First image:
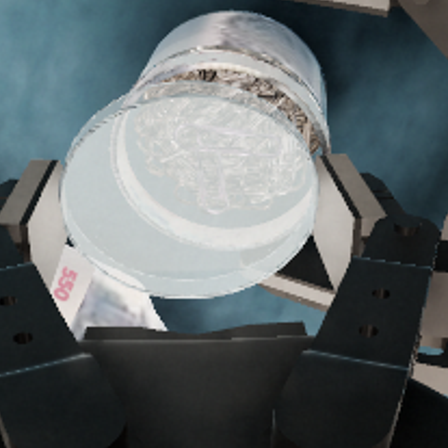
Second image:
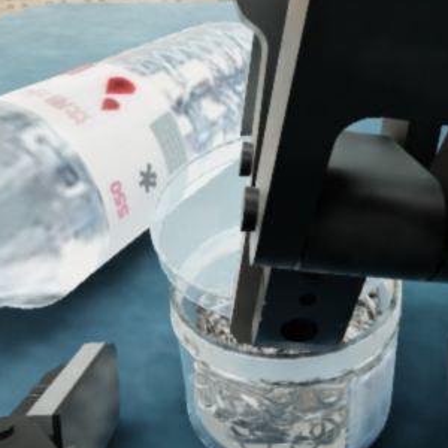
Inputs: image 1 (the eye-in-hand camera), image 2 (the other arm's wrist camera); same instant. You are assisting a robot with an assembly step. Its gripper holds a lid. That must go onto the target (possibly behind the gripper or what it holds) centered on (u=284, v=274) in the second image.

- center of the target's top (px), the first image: (217, 165)
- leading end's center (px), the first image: (188, 191)
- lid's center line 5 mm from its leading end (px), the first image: (189, 204)
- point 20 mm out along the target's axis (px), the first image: (206, 211)
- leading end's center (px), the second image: (280, 222)
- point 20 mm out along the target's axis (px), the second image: (282, 204)
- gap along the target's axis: 11.8 mm
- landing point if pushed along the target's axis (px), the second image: (281, 261)
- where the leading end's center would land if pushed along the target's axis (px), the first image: (196, 166)

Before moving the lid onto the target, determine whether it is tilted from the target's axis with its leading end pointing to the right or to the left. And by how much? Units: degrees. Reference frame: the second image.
right, 3°

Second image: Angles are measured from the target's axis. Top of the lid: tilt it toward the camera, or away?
Away

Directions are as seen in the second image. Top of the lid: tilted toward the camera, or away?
Toward

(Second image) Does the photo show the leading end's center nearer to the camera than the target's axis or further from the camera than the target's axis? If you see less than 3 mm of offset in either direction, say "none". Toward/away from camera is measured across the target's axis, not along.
further

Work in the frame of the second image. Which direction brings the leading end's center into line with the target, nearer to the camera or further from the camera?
nearer
